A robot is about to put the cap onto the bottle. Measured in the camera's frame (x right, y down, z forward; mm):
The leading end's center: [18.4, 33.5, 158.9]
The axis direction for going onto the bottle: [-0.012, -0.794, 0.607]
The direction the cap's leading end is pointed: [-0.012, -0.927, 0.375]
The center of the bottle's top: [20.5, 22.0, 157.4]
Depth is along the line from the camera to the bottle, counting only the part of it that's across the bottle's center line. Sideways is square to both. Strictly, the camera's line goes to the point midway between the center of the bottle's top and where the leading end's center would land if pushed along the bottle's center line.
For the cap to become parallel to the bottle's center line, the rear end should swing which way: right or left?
right
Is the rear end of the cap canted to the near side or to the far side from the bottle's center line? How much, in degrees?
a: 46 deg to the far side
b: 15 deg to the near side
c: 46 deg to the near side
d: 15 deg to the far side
d
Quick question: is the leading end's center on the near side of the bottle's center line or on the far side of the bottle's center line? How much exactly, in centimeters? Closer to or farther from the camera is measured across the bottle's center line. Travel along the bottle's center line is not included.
0.79 cm to the far side
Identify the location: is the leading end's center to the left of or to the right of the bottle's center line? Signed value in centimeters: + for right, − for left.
-0.34
